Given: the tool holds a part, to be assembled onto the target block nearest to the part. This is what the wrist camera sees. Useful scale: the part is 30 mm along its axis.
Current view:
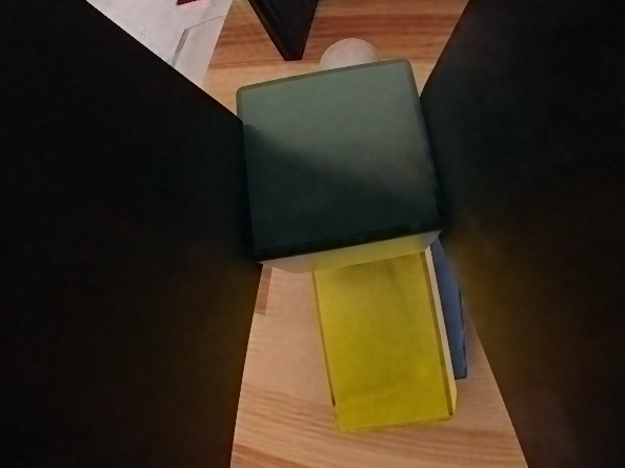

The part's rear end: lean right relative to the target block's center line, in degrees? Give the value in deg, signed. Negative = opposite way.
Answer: 11
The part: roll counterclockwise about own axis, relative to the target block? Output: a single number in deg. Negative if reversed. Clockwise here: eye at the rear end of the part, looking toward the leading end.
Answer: 0
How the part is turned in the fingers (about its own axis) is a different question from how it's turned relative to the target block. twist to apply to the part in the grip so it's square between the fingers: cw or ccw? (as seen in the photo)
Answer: cw
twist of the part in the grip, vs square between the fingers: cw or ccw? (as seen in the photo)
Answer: ccw
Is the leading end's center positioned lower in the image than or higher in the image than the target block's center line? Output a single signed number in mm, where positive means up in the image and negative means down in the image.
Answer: 24
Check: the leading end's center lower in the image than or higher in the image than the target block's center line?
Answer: Higher
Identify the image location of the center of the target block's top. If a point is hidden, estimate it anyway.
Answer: [373, 310]
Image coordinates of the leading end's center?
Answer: [348, 197]
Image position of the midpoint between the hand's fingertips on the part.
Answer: [334, 151]
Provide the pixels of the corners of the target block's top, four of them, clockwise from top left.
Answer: [301, 204], [410, 179], [455, 420], [336, 434]
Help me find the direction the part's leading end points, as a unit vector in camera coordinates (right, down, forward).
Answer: [0.01, 0.27, 0.96]
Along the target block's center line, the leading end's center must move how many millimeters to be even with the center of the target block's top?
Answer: Can't tell exactly when looking along the axis: about 8 to 19 mm. A side view would help.
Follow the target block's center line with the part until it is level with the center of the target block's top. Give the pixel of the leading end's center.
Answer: [363, 212]
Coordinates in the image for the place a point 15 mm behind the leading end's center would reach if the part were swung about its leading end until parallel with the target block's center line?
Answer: [326, 176]
